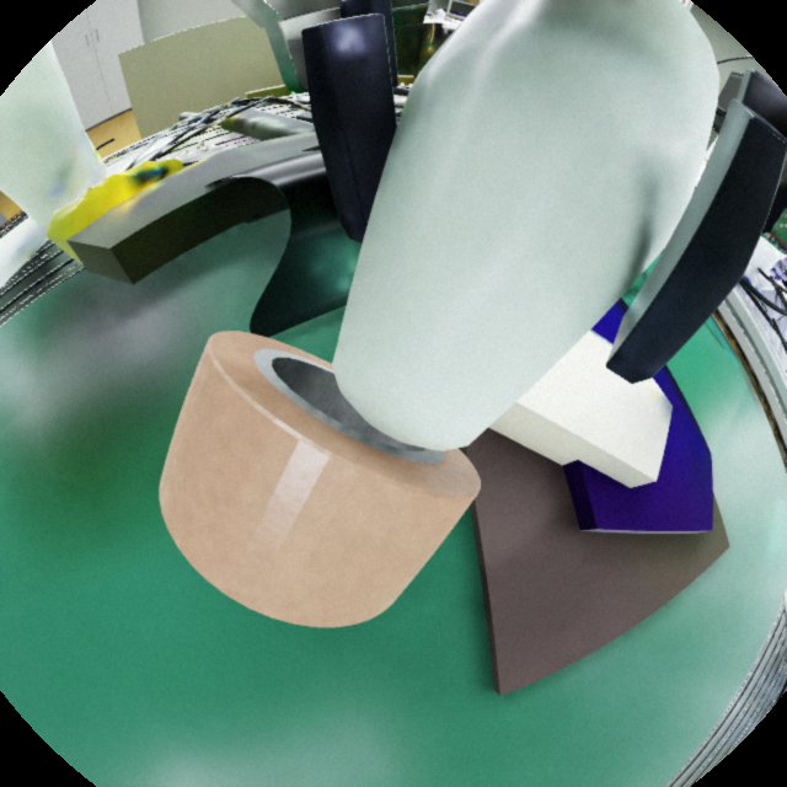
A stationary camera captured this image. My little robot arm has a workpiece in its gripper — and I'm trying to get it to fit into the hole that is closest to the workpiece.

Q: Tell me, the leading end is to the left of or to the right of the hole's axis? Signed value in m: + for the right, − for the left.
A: 0.0105

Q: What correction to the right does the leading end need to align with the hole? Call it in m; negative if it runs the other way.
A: -0.0105

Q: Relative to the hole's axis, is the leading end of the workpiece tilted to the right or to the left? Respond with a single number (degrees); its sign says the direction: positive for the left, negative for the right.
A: 1

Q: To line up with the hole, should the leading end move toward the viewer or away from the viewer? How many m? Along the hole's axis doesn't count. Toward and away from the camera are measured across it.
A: 0.0202 m away

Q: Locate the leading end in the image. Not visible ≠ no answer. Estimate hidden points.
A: (384, 428)

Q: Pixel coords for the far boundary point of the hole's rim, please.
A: (363, 388)

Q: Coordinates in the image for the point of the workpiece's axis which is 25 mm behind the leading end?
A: (444, 330)

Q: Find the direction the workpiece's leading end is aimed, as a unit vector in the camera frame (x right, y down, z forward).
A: [-0.51, 0.85, 0.15]

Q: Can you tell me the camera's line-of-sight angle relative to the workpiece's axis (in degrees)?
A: 75

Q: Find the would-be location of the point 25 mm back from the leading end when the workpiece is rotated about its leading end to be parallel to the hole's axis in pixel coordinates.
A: (443, 329)

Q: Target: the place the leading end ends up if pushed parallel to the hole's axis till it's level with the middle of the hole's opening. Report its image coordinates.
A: (379, 438)
